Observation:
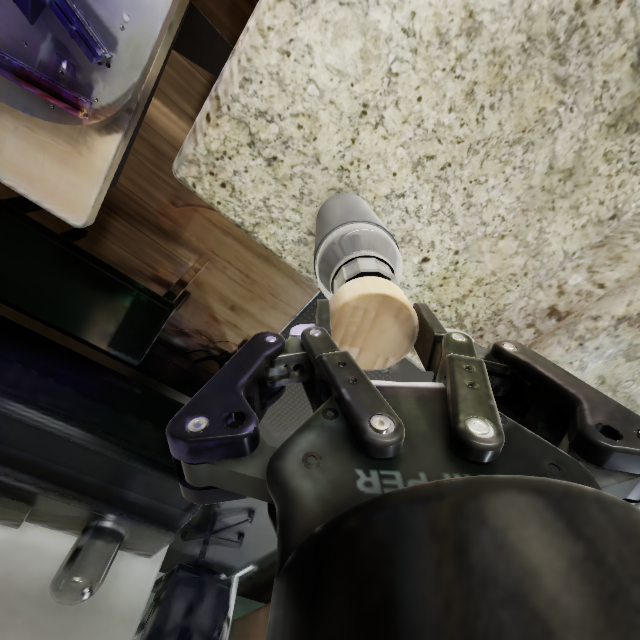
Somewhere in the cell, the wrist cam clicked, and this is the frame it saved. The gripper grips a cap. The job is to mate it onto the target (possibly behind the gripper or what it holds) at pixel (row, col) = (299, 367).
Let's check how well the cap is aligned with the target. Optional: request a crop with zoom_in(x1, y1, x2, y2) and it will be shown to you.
zoom_in(290, 240, 440, 390)
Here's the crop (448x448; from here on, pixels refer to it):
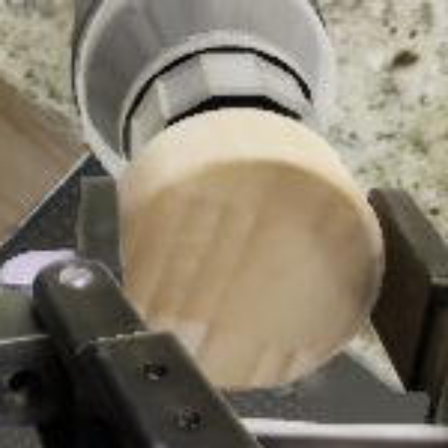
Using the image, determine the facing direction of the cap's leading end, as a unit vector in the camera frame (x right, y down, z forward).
[0.01, -0.45, 0.89]
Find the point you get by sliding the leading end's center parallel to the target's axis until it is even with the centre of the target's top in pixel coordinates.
(220, 190)
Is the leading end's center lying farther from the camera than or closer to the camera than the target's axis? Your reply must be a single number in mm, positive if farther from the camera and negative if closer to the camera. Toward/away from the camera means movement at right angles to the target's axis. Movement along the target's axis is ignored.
1.9
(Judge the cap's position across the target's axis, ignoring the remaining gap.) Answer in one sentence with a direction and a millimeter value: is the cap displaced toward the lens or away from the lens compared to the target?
It is displaced 1.9 mm away from the lens.
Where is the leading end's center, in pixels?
(229, 224)
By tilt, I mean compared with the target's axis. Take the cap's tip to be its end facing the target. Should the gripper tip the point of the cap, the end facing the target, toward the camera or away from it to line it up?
Toward the camera
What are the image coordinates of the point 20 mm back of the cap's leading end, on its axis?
(244, 273)
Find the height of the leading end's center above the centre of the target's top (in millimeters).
15.1 mm
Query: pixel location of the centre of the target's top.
(232, 178)
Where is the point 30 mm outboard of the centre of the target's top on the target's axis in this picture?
(255, 251)
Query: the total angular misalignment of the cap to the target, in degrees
4°
